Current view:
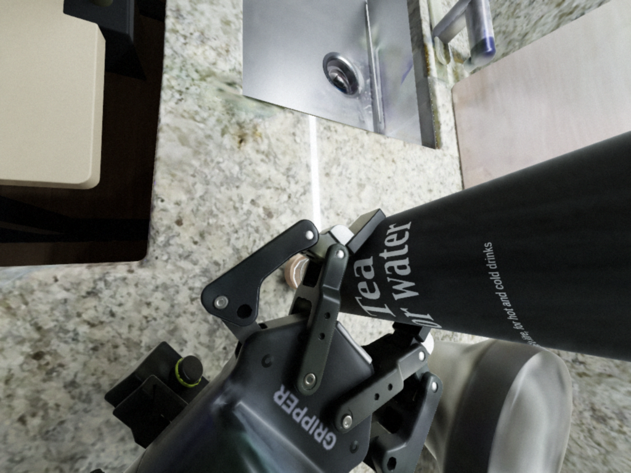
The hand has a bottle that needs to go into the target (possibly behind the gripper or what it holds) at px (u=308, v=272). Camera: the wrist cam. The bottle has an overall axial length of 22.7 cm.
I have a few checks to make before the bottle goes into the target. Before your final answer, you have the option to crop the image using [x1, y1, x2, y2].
[270, 180, 420, 330]
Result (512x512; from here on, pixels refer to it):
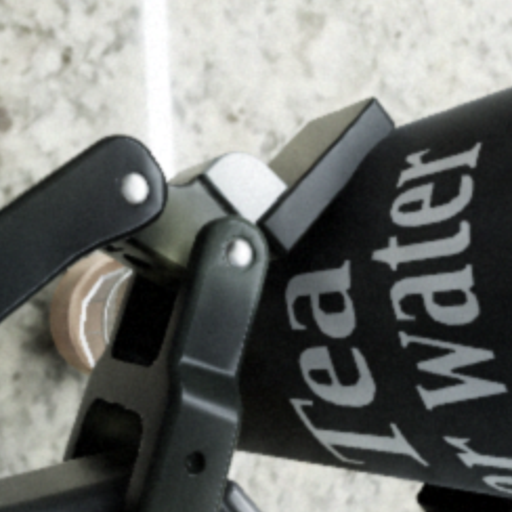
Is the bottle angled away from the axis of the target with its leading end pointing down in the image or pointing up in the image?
down
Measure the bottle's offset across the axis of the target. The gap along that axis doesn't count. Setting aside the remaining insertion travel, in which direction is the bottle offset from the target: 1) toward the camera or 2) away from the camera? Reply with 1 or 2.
1
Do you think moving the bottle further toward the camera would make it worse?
Yes
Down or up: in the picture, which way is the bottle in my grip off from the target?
down
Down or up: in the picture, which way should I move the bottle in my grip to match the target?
up
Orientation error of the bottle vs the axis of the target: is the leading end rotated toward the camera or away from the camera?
toward
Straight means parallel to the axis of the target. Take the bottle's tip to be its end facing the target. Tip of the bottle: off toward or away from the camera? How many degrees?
Toward, 5°
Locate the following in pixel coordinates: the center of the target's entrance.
(131, 317)
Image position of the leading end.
(134, 326)
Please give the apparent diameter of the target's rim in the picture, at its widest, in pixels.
121 px
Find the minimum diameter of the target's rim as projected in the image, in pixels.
108 px
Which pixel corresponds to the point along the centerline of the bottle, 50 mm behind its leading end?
(220, 318)
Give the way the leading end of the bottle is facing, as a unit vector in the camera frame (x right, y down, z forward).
[-0.50, 0.20, 0.84]
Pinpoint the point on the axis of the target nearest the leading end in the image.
(141, 318)
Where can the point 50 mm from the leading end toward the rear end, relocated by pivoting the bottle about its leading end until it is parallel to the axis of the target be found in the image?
(206, 334)
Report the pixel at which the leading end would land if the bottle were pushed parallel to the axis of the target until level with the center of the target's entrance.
(124, 325)
